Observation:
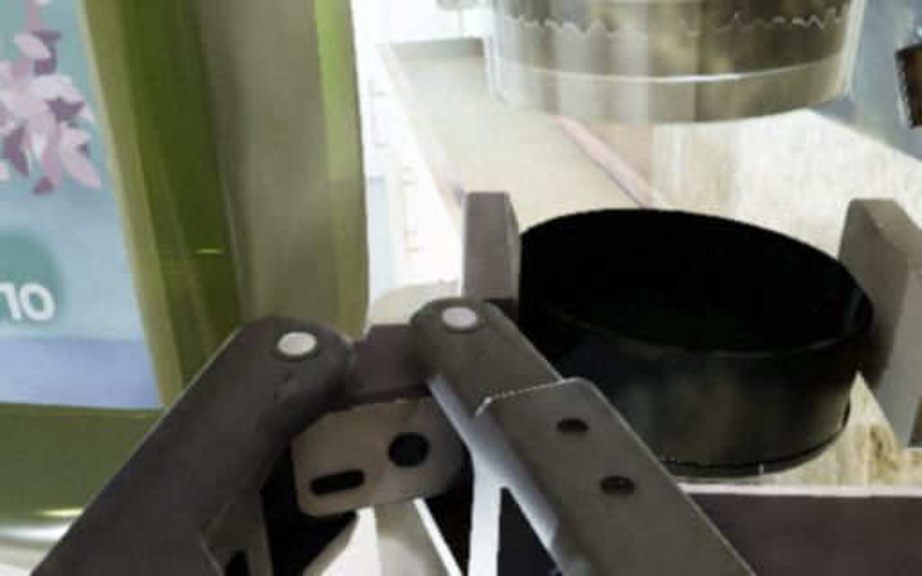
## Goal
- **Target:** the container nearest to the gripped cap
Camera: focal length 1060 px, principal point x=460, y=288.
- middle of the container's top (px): x=663, y=84
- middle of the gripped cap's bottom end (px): x=683, y=271
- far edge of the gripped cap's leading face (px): x=684, y=210
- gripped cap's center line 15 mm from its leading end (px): x=670, y=358
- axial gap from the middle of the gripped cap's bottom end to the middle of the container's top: 28.7 mm
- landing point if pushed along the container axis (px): x=688, y=80
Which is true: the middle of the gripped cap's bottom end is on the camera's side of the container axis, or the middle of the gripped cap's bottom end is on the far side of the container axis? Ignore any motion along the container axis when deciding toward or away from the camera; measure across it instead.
far side
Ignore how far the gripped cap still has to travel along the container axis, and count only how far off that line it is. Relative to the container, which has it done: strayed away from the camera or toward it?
away
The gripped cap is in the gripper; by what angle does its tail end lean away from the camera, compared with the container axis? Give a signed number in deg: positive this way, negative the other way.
1
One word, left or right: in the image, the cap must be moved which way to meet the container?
left
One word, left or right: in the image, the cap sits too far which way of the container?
right
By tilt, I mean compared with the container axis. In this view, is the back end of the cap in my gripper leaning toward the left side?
Yes
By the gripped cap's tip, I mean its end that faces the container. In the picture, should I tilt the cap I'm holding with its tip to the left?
Yes
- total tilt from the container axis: 7°
